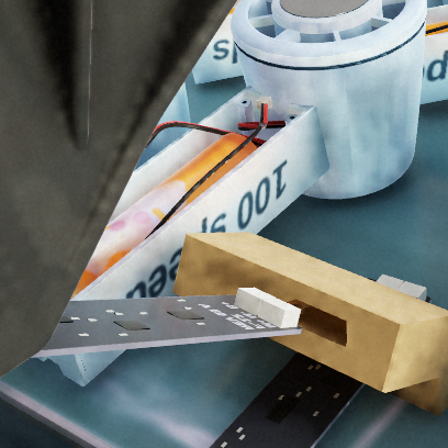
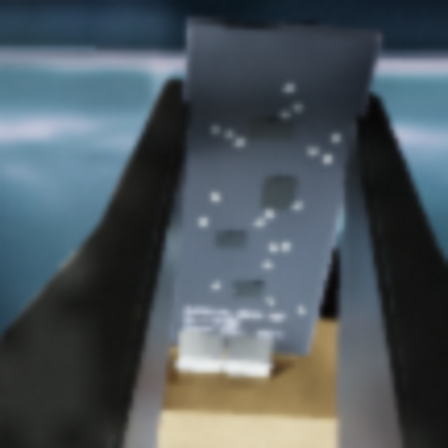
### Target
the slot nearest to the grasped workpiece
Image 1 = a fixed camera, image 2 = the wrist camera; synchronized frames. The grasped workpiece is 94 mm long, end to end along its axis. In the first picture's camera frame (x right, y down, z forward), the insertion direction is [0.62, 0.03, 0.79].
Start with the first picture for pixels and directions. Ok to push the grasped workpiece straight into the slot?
No. Tilt the grasped workpiece's rear end 3 degrees toward the bottom of the picture and 4 degrees toward the viewer, pivoting on its leading end. Move the grasped workpiece 0.38 cm toward the bottom of the picture. Then guide it straight in.
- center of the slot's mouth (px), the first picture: (309, 318)
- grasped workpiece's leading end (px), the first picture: (270, 305)
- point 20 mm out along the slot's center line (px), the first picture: (253, 326)
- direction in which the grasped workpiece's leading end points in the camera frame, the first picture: [0.67, 0.06, 0.74]
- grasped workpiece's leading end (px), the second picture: (238, 359)
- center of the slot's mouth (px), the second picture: (229, 368)
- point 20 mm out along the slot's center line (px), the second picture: (224, 318)
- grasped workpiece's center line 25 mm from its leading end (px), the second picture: (248, 295)
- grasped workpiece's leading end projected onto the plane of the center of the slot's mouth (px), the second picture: (241, 391)
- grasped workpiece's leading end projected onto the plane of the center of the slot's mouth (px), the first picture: (305, 300)
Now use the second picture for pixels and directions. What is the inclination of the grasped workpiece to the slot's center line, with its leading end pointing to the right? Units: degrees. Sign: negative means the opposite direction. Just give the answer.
-4
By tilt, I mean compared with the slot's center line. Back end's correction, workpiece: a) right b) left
b
